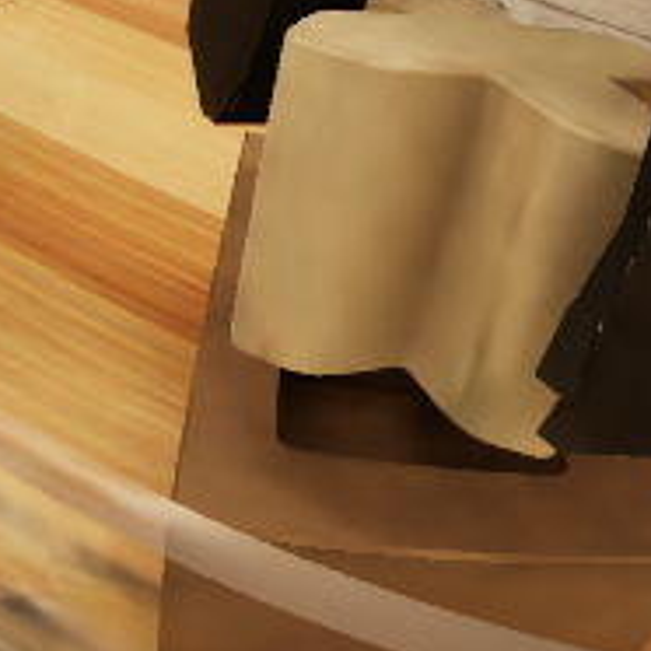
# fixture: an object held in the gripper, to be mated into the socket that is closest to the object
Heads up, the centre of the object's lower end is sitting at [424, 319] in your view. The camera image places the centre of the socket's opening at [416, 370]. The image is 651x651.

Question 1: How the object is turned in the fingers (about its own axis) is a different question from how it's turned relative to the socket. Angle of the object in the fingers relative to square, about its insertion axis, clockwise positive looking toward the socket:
-33.3°
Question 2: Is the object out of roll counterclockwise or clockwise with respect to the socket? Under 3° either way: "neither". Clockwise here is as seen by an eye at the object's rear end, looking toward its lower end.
Clockwise
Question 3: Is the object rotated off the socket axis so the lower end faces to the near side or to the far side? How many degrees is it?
0.5° to the far side
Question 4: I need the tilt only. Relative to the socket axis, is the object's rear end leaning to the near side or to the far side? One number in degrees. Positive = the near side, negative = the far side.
0.5
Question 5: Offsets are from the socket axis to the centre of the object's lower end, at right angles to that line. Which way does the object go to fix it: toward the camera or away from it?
Away from the camera, 6.4 mm.
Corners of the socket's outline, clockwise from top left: [286, 273], [520, 310], [573, 477], [274, 446]
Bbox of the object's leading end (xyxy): [221, 206, 581, 466]
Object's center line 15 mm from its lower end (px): [473, 162]
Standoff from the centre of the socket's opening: 10.6 mm
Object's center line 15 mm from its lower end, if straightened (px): [475, 162]
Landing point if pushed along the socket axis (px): [395, 410]
